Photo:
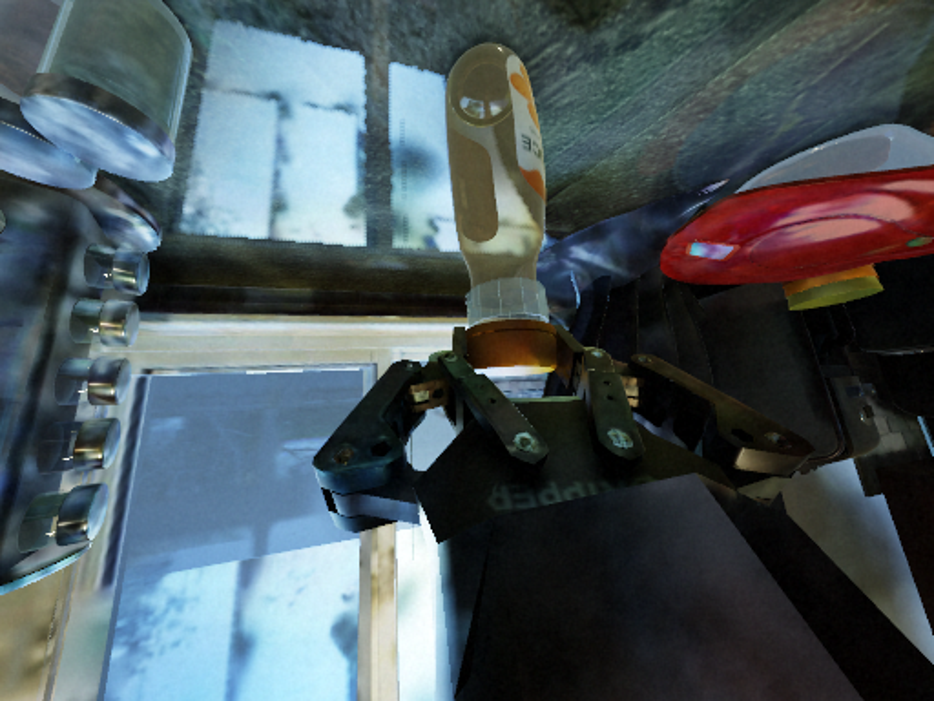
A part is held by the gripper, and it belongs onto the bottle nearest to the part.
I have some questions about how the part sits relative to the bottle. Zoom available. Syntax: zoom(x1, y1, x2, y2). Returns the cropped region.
zoom(380, 250, 570, 440)
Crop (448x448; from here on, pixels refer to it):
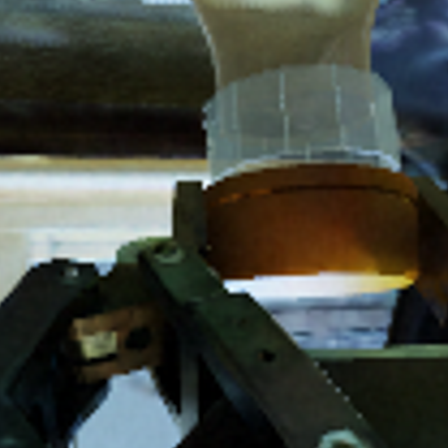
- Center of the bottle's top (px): [302, 180]
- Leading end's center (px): [303, 194]
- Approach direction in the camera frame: [-0.07, -0.98, 0.20]
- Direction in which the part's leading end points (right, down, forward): [-0.02, -0.98, 0.20]
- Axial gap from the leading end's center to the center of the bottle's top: 3.6 mm
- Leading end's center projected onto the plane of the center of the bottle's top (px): [301, 180]
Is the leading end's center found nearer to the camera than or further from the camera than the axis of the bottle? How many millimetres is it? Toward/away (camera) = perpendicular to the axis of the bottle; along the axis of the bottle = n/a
Hard to tell from this view: probably between 6.0 mm nearer and 11.0 mm further. A closer look or another angle would help.
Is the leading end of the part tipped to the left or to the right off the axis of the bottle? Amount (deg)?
Right, 3°
